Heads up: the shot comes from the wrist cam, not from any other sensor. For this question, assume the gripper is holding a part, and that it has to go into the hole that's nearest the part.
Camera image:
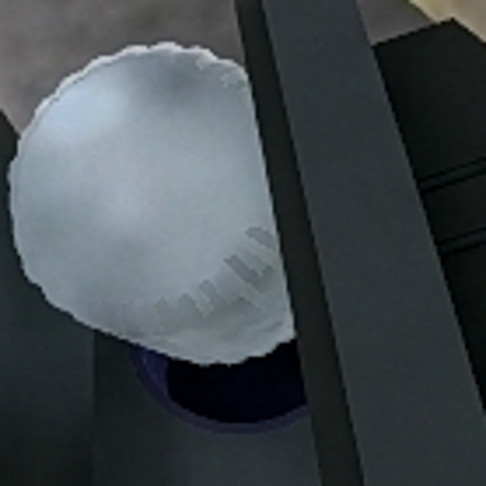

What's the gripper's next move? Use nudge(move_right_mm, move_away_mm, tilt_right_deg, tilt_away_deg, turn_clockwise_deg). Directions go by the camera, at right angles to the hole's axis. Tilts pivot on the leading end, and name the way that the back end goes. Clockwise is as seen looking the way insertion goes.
nudge(-0.3, 0.0, 9, 11, 0)
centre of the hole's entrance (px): [245, 320]
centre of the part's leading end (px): [221, 246]
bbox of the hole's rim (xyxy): [138, 224, 355, 422]
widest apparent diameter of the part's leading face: 242 px
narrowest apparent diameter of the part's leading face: 226 px
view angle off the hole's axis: 23°
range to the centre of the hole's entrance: 9.7 cm
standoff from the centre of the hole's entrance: 0.0153 m
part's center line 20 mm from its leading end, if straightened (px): [170, 106]
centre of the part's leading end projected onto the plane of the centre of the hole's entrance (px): [249, 318]
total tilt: 15°
